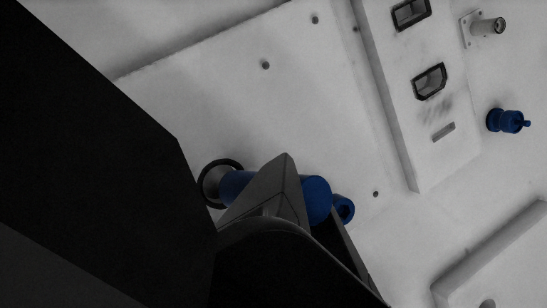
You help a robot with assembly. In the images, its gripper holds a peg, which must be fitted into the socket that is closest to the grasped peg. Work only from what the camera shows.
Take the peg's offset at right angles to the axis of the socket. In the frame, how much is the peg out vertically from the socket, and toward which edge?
1.2 mm, toward the bottom edge
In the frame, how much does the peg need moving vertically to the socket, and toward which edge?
1.2 mm, toward the top edge
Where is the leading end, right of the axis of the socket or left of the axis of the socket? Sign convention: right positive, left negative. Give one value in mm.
3.7
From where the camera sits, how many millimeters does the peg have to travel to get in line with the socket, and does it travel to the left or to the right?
3.7 mm, to the left
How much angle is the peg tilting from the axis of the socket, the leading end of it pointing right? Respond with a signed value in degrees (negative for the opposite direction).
-12
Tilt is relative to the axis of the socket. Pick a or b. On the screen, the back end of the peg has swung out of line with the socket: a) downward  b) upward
b
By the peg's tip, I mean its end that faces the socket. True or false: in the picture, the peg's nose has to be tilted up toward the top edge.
True
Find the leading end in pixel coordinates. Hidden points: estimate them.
(234, 189)
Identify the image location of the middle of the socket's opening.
(222, 184)
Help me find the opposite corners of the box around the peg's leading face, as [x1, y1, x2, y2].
[217, 170, 250, 208]
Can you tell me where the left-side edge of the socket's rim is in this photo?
(202, 186)
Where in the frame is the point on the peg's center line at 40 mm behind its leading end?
(296, 197)
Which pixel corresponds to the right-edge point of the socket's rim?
(241, 182)
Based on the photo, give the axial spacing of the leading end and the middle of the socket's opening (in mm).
4.9 mm
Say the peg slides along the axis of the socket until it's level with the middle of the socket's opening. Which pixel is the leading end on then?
(230, 186)
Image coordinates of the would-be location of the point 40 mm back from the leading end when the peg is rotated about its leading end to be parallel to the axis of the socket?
(275, 221)
